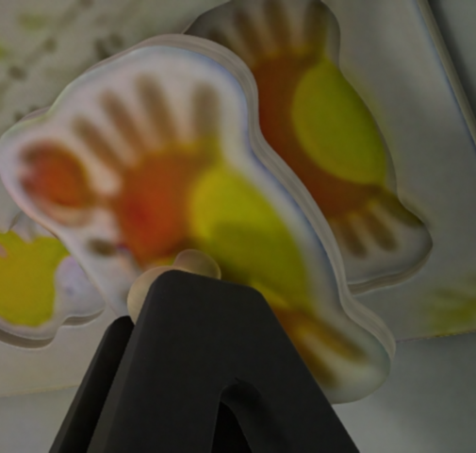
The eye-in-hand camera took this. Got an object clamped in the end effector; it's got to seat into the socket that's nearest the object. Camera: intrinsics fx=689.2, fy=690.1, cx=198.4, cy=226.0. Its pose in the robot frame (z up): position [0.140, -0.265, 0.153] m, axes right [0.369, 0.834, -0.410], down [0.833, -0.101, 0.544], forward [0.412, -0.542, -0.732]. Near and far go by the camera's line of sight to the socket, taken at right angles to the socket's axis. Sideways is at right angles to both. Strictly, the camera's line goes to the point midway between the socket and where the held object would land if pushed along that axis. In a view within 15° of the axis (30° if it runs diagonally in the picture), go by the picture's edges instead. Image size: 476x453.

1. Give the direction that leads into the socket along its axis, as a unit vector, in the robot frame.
[0.00, 0.00, -1.00]
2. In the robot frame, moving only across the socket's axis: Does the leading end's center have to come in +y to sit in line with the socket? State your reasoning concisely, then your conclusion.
Move right ≈ 2.5 mm, along [0.77, 0.64, 0.00]
Move away from the camera ≈ 3.8 mm, along [0.64, -0.77, 0.00]
y: 2.5 × 0.64 + 3.8 × -0.77 = -1.3 mm
Answer: no
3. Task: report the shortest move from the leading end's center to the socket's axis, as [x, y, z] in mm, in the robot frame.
[4.3, -1.3, 0.0]
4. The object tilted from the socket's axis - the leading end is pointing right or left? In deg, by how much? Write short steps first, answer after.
Leading end at (195, 249)
10 mm back along its center line: (165, 294)
If it were straight, that would be at (163, 292)
The difference has a component of 2.1 px right
At about 7.53 px/mm, that's 2.1 / 7.53 = 0.3 mm
Its rear end leans asin(0.3 / 10) = 2° that way, so its leading end points left
Answer: 2° left
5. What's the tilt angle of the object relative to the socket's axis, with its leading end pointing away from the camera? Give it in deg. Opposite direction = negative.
-1
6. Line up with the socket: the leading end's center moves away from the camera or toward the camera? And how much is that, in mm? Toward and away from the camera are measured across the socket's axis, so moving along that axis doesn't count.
3.8 mm away
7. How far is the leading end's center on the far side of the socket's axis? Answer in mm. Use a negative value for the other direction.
-3.8
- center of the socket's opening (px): (271, 169)
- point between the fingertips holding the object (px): (182, 303)
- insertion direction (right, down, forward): [0.41, -0.54, 0.73]
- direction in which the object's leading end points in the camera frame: [0.39, -0.57, 0.73]
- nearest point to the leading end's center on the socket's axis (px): (198, 274)
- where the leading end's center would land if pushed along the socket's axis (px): (269, 146)
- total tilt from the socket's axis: 2°
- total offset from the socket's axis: 4.5 mm
